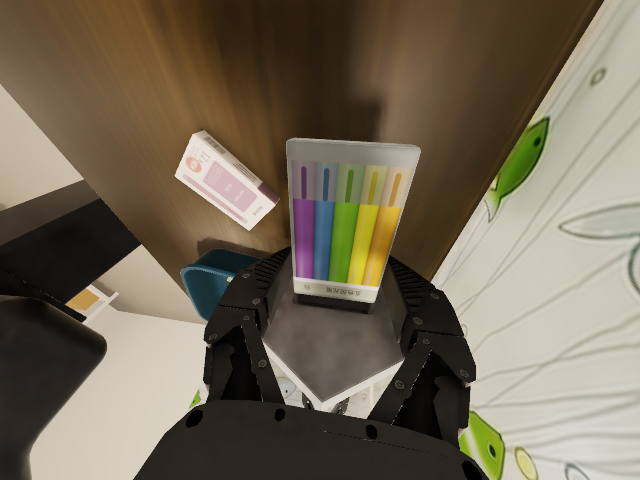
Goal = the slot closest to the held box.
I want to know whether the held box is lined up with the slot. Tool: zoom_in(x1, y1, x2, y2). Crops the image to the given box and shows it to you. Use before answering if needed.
zoom_in(240, 70, 530, 360)
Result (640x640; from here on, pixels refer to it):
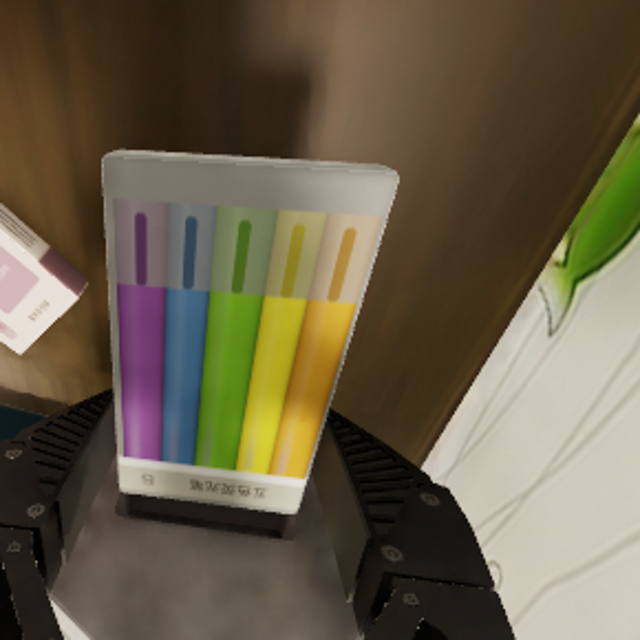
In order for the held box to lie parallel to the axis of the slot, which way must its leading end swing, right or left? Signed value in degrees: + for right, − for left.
+0.4
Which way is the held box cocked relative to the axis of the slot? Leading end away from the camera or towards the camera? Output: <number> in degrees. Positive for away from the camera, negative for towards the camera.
-8.5
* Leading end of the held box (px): (207, 491)
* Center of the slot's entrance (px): (205, 506)
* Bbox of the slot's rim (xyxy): [113, 475, 297, 541]
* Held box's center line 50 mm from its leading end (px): (217, 404)
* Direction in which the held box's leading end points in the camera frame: [-0.04, 0.84, 0.55]
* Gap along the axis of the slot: 14.0 mm
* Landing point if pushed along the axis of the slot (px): (205, 508)
